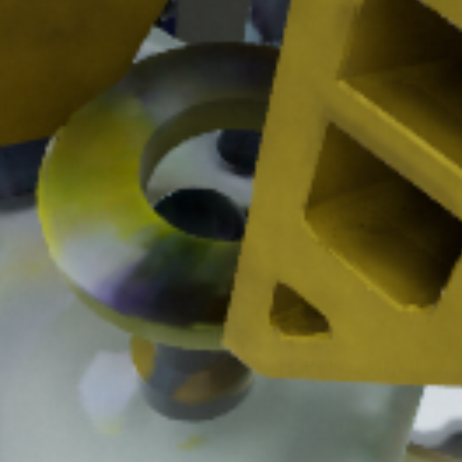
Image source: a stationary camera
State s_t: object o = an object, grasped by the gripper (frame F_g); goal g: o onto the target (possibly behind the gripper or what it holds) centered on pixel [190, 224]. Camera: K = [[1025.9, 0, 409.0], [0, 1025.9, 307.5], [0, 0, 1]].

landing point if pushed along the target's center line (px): [238, 216]
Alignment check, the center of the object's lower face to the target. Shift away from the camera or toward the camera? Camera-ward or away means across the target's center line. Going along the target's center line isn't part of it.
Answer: toward
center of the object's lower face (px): [238, 203]
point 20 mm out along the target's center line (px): [180, 87]
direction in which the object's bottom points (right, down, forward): [-0.13, 0.50, 0.86]
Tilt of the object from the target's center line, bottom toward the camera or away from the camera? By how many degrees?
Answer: away, 1°
